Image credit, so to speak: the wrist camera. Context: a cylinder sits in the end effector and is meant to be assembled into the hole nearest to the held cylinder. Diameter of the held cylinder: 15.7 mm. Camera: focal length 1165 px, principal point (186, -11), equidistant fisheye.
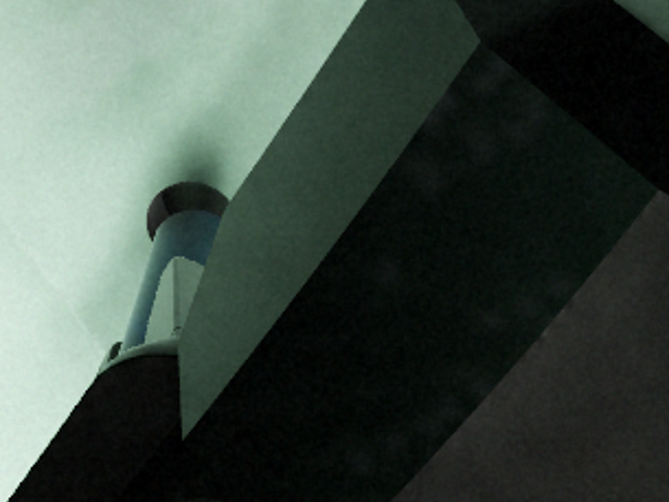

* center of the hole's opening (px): (192, 224)
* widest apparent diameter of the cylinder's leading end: 88 px
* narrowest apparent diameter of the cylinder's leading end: 75 px
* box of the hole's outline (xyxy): [147, 182, 238, 266]
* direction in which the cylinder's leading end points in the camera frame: [0.12, -0.29, 0.95]
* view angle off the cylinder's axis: 30°
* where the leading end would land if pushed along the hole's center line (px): (199, 241)
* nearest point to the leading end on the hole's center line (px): (190, 230)

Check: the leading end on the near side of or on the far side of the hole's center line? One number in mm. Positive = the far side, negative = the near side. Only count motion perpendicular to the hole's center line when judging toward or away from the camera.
+2.7

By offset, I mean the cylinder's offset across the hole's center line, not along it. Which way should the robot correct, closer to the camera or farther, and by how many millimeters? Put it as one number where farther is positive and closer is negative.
-2.7 mm
